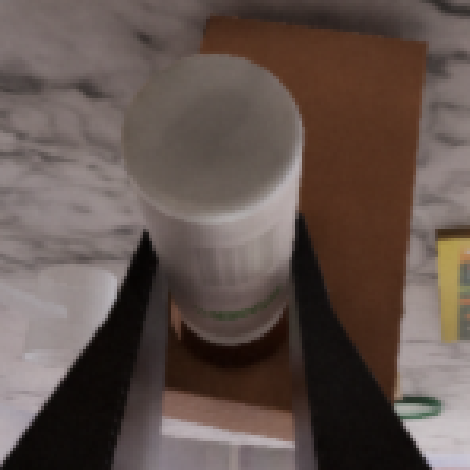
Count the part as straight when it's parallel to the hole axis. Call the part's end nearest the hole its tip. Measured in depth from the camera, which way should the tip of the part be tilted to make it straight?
Toward the camera
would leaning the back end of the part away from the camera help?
yes
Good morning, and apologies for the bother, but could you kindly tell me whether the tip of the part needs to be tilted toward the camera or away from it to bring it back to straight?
Toward
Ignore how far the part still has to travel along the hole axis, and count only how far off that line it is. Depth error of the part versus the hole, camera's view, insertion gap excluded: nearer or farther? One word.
farther
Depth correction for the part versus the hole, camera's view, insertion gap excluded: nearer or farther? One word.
nearer
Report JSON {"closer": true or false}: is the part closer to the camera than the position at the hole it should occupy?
{"closer": false}
